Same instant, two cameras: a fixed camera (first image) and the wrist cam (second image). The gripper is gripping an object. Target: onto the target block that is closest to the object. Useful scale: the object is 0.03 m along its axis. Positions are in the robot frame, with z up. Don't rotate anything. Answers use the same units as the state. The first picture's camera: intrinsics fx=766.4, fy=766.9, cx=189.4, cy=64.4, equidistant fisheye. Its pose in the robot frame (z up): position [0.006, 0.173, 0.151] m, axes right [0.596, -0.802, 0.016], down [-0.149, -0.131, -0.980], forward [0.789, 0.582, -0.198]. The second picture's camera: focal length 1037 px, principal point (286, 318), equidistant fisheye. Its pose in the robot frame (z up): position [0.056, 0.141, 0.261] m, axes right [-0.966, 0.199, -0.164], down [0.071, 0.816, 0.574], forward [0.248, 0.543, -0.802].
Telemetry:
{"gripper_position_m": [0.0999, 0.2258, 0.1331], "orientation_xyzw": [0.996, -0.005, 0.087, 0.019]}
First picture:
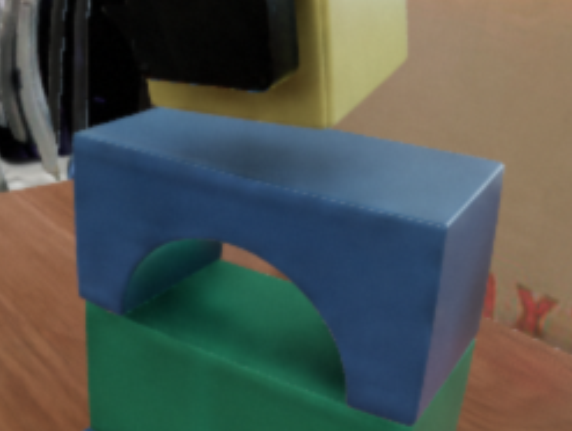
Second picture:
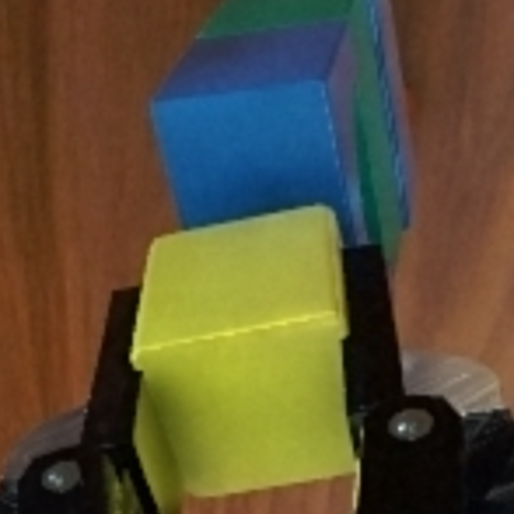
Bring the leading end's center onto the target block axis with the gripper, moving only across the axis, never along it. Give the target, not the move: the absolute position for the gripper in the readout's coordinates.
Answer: [0.0997, 0.2252, 0.1331]
